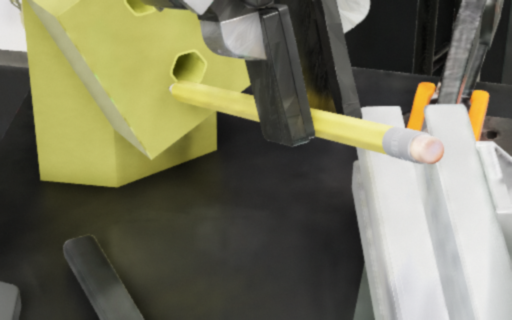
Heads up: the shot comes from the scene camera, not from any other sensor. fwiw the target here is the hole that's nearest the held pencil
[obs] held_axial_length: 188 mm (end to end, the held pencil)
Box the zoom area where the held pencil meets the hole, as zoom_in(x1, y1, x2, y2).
zoom_in(110, 30, 230, 150)
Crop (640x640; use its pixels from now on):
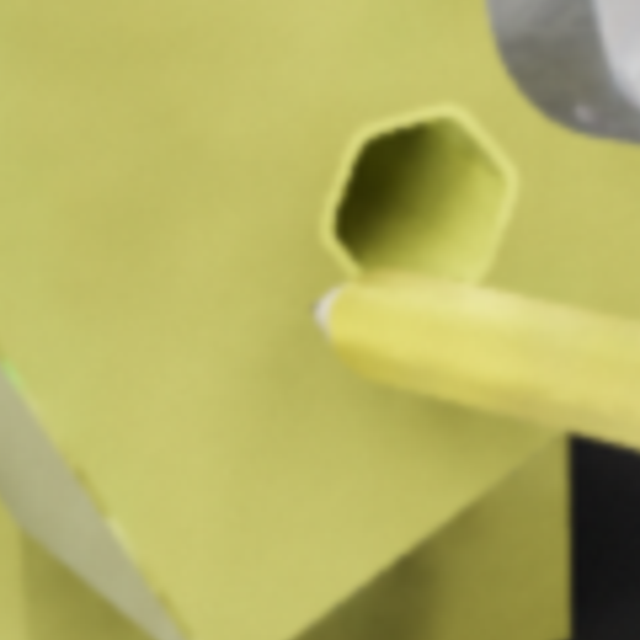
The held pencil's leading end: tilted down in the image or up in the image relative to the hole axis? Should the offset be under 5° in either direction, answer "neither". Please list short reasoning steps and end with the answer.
Leading end at (314, 308)
50 mm back along its center line: (592, 374)
If it were straight, that would be at (622, 524)
The difference has a component of 149.1 px up in the image
At about 15.96 px/mm, that's 149.1 / 15.96 = 9.3 mm
Its tail end leans asin(9.3 / 50) = 11° that way, so its leading end points down in the image
Answer: Down
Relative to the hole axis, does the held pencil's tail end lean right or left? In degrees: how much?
Left, 2°
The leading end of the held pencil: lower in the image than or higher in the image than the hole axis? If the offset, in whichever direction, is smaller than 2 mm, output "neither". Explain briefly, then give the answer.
Leading end at (314, 308), hole at (420, 205)
Gap along the axis ≈ 0.3 mm
Pushed straight in, it lands at (313, 307)
Its miss has a component of 87.7 px down in the image
Scale that way ≈ 14.74 px/mm
Offset = 87.7 / 14.74 = 5.9 mm
Answer: Lower
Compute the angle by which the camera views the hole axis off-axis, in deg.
27°
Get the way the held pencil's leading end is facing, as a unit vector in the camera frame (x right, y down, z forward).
[-0.38, -0.12, 0.92]
